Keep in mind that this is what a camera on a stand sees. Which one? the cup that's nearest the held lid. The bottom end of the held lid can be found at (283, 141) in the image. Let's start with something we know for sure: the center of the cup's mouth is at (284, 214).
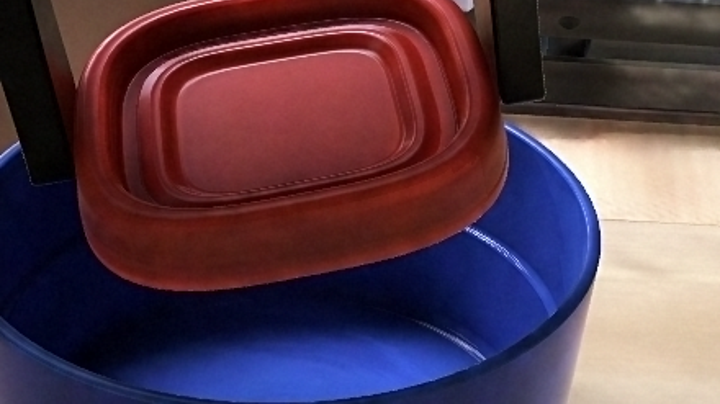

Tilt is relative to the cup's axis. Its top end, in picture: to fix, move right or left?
right
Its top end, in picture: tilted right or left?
left
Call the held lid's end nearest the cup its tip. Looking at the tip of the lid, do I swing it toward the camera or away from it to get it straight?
Toward
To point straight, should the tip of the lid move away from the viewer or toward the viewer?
toward
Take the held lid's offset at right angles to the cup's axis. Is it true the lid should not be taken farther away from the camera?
No
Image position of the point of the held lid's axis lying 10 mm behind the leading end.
(274, 91)
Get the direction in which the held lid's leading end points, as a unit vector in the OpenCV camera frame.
[0.07, 0.81, 0.58]
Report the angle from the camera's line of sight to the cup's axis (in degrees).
59°
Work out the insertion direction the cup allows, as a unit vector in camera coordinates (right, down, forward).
[-0.07, 0.88, 0.47]
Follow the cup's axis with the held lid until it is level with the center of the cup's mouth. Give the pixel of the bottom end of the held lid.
(283, 218)
